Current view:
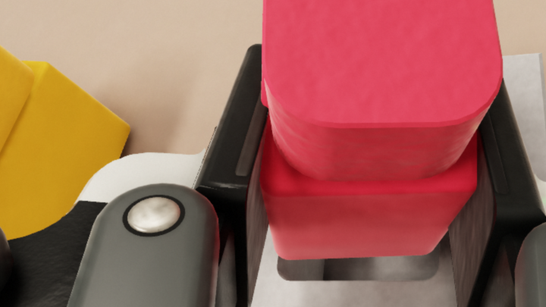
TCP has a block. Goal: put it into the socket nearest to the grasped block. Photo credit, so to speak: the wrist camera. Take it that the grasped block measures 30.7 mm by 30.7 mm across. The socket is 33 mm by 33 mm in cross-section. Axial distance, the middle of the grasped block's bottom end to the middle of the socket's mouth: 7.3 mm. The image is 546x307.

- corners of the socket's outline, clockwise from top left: x=293, y=134, x=438, y=125, x=439, y=280, x=275, y=281
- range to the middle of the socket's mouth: 12.3 cm
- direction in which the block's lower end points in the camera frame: [-0.09, 0.40, 0.91]

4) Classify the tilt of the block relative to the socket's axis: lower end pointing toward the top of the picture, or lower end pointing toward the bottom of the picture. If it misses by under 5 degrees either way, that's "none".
none

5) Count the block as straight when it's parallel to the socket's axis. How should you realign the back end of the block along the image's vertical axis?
Tilt it up

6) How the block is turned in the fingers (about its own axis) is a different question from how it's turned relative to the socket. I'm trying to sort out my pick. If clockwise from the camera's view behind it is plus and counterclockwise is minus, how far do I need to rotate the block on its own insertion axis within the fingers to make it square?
7°

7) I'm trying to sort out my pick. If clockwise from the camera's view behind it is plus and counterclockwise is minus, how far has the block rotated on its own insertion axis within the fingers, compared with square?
-7°
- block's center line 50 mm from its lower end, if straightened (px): x=251, y=26
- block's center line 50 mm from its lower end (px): x=378, y=44
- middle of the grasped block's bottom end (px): x=353, y=180
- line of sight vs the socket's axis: 25 degrees
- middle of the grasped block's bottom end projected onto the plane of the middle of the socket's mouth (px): x=362, y=194

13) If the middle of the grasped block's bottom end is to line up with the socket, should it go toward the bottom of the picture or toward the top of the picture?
down

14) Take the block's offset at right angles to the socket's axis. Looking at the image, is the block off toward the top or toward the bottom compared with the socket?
It's off toward the top of the image.

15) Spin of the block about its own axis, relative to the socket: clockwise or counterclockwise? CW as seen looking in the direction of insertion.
counterclockwise

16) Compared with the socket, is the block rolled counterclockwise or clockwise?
counterclockwise
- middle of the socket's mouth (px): x=359, y=201
